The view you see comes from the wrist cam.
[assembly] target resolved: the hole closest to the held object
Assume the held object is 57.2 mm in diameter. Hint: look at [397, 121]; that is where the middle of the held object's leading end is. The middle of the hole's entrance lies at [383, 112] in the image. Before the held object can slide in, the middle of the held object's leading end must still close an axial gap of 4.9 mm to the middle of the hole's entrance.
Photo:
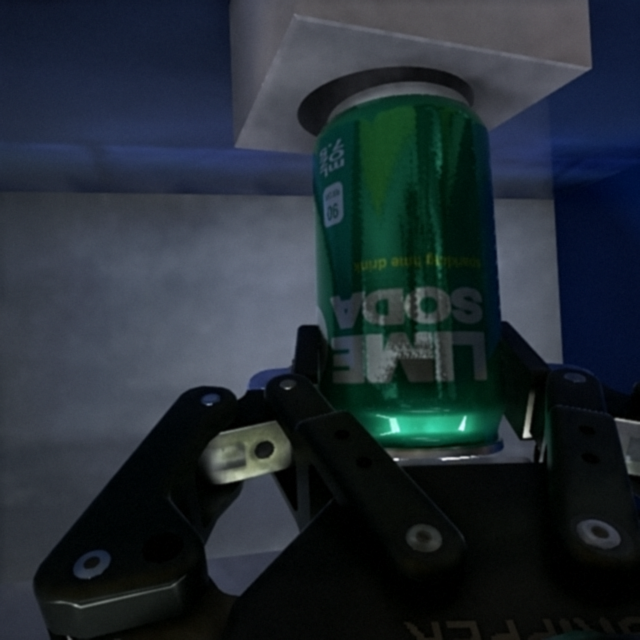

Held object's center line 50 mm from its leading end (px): [403, 268]
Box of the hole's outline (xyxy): [297, 66, 473, 145]
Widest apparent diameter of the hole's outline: 177 px
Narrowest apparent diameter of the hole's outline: 77 px
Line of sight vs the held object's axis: 63°
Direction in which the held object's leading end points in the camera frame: [-0.03, -0.99, 0.11]
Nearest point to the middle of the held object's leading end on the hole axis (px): [384, 127]
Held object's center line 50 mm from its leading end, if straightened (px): [403, 270]
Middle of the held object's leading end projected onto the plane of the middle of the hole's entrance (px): [396, 107]
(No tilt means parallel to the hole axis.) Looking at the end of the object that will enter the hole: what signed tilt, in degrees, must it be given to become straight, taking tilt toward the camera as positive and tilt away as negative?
5°
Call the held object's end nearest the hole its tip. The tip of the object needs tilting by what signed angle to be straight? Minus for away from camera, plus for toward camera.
+5°
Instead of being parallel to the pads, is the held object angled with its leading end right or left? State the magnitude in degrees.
0°
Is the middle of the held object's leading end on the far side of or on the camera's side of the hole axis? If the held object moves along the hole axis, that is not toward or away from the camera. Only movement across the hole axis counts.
Camera's side
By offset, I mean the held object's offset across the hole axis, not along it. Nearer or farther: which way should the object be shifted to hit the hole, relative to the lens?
Farther
